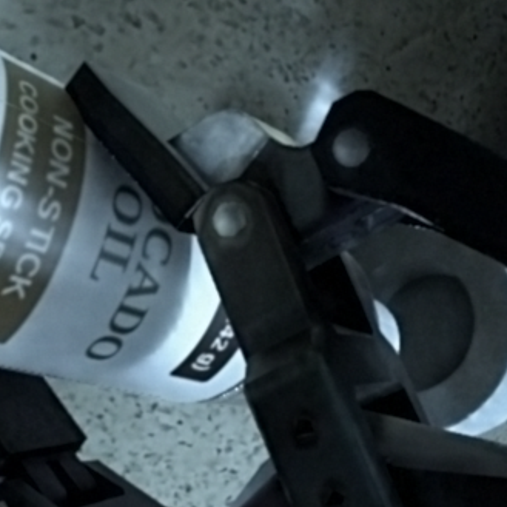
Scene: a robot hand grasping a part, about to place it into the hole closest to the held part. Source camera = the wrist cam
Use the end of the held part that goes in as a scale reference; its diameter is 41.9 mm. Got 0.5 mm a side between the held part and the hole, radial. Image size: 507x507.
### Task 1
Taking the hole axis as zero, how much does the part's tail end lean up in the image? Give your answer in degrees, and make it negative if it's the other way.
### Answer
+1
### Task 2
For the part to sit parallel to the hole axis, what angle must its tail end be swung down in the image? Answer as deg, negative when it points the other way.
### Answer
+1
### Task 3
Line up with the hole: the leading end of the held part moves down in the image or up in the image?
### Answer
up
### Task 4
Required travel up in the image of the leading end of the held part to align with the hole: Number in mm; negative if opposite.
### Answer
+12
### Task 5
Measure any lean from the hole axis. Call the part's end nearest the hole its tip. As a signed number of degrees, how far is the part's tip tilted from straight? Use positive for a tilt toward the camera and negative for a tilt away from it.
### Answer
+7°
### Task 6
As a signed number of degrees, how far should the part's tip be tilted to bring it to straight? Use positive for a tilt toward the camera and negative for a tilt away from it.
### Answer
-7°
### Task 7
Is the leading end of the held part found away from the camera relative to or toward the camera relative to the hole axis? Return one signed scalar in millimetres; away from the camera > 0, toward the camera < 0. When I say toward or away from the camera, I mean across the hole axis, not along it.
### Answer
+12
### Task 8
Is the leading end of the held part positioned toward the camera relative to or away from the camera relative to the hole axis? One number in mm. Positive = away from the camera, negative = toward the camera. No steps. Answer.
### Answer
+12
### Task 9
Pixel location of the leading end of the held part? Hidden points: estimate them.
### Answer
(356,346)
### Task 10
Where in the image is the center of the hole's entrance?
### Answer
(407,324)
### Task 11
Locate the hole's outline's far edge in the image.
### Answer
(349,304)
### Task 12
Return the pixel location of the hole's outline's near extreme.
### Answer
(470,345)
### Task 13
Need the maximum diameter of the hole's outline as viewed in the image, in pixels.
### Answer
138 px
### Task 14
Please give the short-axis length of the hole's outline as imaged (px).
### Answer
127 px
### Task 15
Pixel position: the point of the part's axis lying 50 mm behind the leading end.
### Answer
(257,310)
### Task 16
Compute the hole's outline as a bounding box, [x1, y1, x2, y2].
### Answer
[345, 256, 474, 393]
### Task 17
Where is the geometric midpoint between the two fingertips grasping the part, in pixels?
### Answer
(12,201)
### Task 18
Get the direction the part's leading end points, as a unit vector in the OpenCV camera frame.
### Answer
[0.51, 0.20, 0.84]
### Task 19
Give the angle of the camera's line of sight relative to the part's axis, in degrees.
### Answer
32 degrees
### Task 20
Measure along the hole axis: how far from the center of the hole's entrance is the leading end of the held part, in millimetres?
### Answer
4 mm
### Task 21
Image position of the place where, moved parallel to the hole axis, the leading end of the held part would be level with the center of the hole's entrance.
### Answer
(362,348)
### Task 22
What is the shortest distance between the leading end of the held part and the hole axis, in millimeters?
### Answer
17 mm
